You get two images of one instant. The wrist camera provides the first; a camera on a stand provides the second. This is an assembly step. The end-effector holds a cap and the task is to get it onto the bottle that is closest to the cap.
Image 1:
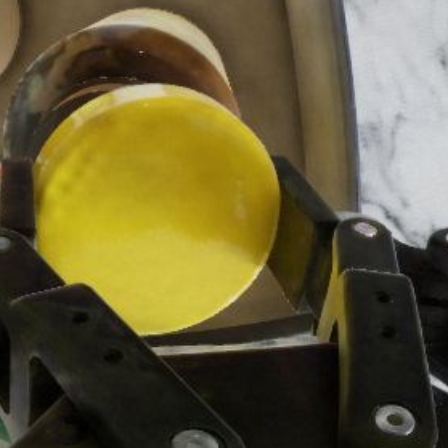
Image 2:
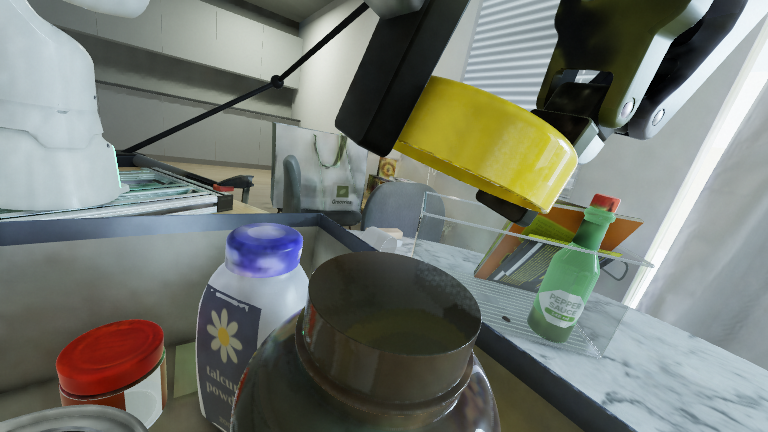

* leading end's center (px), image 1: [147, 202]
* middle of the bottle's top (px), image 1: [109, 177]
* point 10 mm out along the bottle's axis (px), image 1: [104, 187]
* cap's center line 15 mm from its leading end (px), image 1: [158, 227]
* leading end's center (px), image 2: [449, 171]
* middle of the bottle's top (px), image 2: [396, 287]
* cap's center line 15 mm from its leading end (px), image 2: [473, 123]
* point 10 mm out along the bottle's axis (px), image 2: [404, 257]
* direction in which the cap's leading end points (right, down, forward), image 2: [-0.41, 0.89, 0.19]
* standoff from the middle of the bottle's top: 34.7 mm
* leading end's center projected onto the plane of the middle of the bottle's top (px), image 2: [421, 275]
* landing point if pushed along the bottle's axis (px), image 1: [155, 163]
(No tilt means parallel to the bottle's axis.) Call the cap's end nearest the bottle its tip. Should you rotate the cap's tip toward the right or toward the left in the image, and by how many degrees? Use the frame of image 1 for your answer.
Toward the right, 14°
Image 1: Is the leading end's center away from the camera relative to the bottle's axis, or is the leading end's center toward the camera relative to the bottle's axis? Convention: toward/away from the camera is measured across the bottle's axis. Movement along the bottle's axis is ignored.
toward
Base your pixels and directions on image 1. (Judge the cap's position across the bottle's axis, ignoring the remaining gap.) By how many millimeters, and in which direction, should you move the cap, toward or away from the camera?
8.2 mm away from the camera
